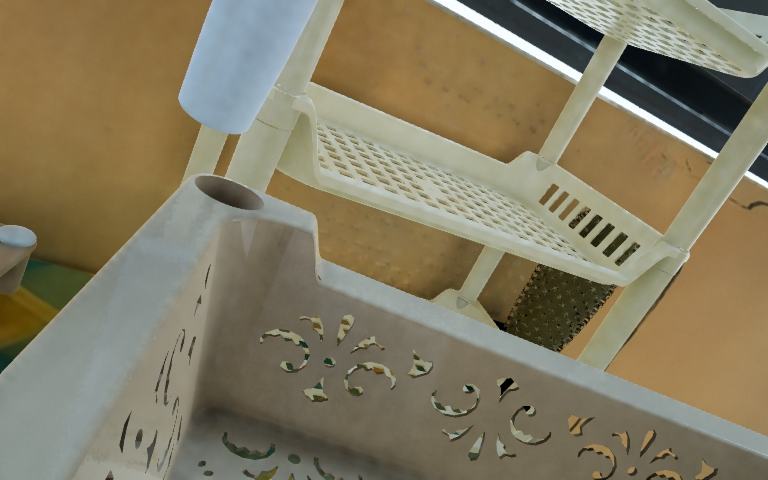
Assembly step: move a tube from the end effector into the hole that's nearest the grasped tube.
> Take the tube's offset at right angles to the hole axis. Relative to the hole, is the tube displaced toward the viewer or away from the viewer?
Toward the viewer

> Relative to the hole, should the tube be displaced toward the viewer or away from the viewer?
Away from the viewer

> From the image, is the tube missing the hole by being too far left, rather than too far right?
Yes

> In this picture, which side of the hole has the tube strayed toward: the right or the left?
It has strayed toward the left.

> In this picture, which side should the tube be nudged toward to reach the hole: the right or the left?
It should be nudged toward the right.

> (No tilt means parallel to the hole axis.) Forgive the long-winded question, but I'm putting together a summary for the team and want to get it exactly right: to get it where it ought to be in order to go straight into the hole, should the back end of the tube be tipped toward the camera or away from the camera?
Away

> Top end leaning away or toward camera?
toward

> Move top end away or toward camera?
away

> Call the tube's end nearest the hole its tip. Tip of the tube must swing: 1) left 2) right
2
